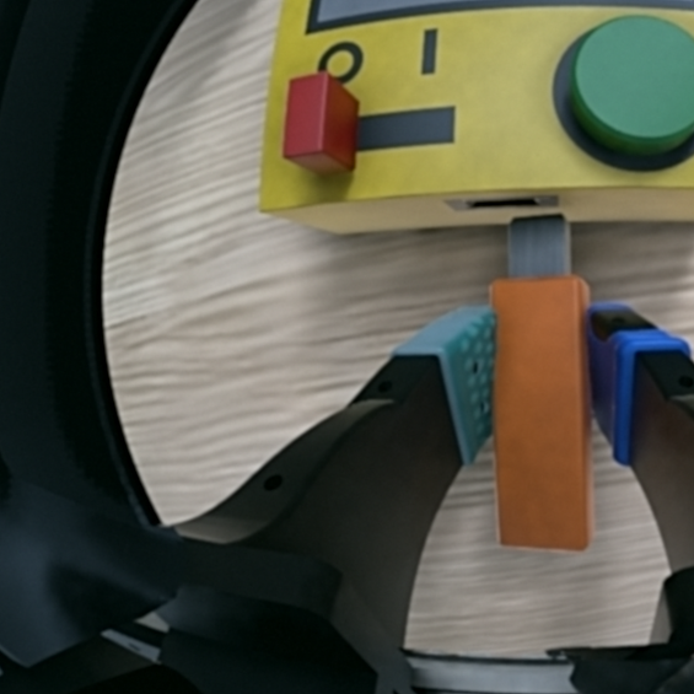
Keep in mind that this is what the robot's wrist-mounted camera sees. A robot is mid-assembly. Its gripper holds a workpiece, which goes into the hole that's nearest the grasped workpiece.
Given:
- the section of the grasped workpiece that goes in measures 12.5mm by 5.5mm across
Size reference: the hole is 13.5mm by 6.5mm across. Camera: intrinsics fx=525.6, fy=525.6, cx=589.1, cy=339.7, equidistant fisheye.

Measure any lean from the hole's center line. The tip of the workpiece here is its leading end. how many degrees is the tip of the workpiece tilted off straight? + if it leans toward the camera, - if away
-7.2°
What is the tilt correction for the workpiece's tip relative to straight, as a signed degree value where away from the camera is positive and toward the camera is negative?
-7.2°
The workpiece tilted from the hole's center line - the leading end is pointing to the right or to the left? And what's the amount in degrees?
1.1 degrees right
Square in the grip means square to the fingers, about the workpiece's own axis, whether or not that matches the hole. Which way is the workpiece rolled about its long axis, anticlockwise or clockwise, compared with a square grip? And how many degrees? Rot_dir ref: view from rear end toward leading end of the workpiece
12.0 degrees anticlockwise
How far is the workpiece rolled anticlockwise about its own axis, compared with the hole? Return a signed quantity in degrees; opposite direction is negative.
+13.7
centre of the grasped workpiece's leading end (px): (539, 216)
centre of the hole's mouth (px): (503, 203)
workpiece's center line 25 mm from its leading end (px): (540, 330)
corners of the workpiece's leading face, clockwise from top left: (508, 216), (564, 211), (570, 217), (516, 222)
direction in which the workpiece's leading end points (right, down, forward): [-0.02, -1.00, 0.04]
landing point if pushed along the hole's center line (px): (539, 203)
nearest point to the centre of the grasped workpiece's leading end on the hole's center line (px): (503, 216)
